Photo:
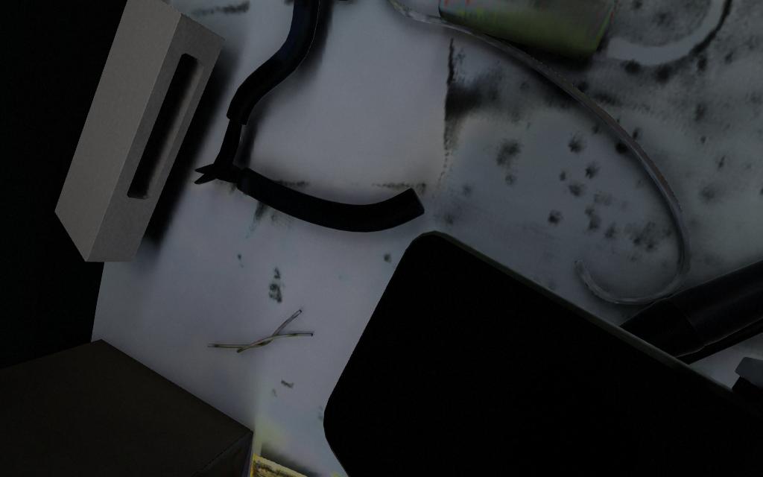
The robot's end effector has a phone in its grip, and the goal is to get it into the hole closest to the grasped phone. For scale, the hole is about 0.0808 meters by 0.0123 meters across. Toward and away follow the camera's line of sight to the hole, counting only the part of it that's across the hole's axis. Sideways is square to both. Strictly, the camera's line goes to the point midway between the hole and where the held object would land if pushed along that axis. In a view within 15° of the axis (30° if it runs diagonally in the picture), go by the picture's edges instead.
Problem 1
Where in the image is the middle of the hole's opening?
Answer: [165, 131]
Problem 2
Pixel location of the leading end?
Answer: [374, 327]
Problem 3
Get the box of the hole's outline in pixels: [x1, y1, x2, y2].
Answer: [125, 51, 206, 200]
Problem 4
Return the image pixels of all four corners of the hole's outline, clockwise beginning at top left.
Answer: [182, 51], [206, 63], [149, 200], [125, 197]
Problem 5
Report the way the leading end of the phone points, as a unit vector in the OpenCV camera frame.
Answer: [-0.60, -0.41, 0.68]
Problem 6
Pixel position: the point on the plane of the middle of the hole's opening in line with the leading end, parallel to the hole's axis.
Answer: [168, 133]
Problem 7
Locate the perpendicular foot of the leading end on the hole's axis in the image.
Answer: [371, 326]
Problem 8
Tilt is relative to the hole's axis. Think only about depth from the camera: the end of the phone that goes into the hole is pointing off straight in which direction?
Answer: Away from the camera
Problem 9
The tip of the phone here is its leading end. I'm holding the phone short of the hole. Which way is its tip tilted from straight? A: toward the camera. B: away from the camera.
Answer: B
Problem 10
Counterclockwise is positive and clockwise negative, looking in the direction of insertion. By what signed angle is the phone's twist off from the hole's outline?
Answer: -3°
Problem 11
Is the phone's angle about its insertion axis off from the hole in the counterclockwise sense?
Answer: No.
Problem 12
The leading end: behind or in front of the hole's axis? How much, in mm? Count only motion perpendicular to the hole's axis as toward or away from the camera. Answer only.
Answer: 2.0 mm behind
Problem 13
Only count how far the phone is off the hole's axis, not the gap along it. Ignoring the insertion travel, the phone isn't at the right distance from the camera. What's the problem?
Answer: It's too far from the camera.
